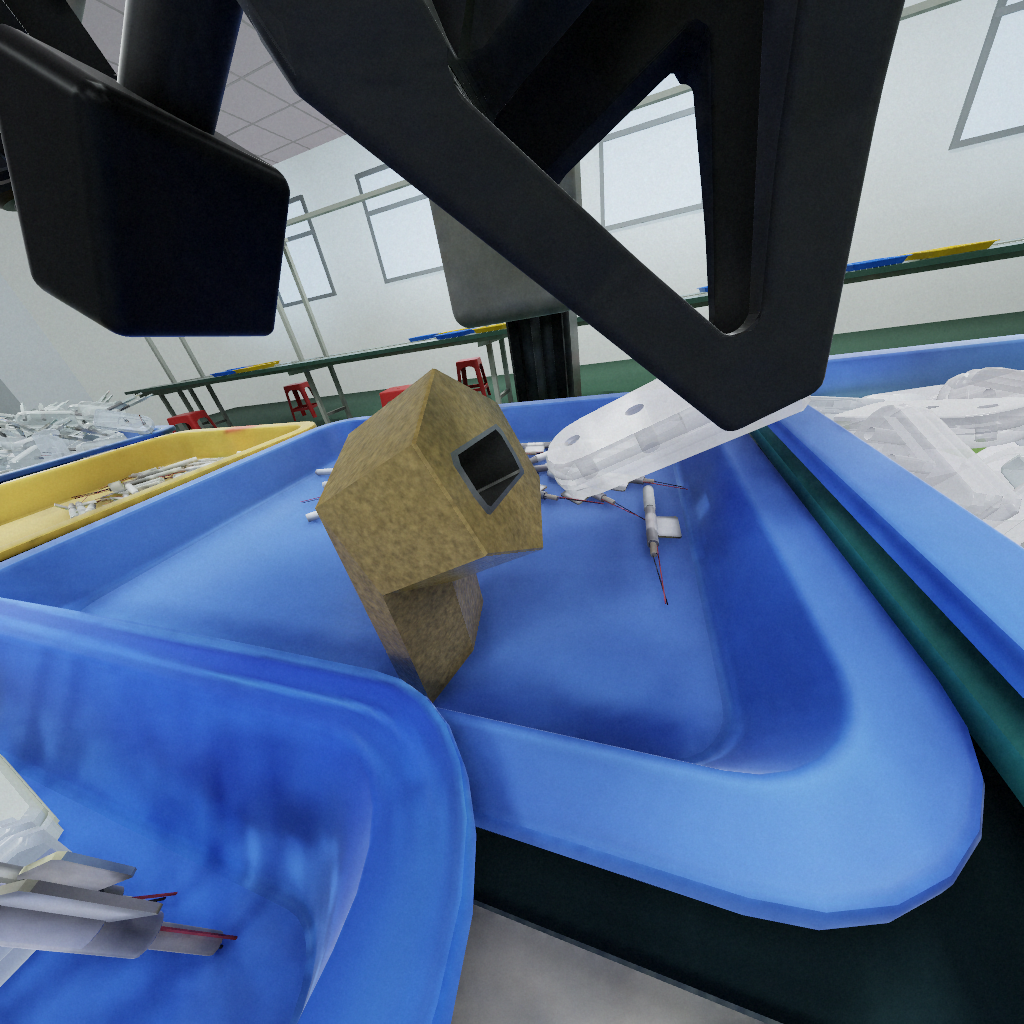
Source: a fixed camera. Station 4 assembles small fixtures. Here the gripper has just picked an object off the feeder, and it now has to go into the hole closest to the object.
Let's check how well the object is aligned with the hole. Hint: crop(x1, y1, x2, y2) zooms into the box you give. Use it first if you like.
crop(370, 230, 750, 610)
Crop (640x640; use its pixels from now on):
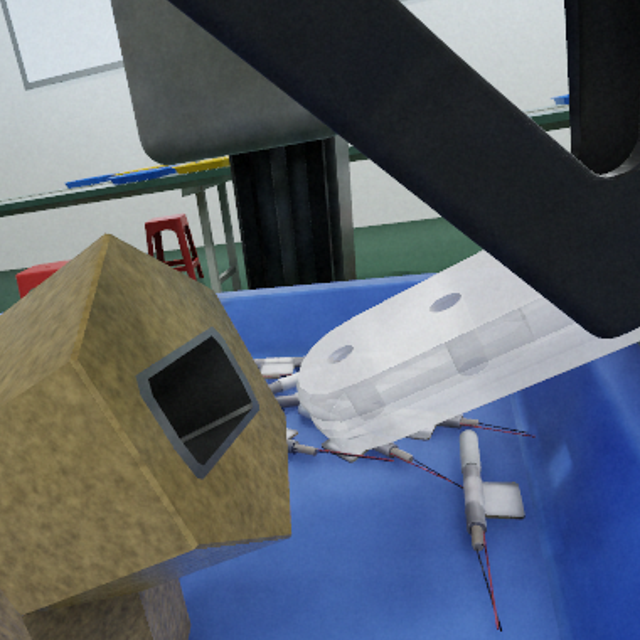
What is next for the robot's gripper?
Tilt the object's rear end 4° nearer to the camera, pivoting on its leading end. Roll it 15° clockwise, as seen from its rear end. Shift the object 7.6 mm toward the top of the picture and 10.7 mm nearer to the camera. Then slide it straight in.
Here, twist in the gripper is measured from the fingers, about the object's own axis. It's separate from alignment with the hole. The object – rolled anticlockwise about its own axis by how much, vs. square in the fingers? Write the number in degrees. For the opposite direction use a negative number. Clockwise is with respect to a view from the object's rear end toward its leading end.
13
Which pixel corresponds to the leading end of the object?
[308, 405]
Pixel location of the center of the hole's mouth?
[207, 394]
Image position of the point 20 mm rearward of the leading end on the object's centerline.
[444, 342]
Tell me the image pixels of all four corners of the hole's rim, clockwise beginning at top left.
[144, 381], [214, 333], [255, 404], [199, 470]
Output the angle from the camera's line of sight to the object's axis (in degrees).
74°
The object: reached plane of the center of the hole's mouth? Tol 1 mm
No
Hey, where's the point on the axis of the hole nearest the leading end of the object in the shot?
[258, 367]
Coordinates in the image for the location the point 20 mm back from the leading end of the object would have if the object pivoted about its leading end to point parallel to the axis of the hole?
[443, 341]
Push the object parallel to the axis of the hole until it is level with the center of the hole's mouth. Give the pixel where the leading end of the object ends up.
[261, 428]
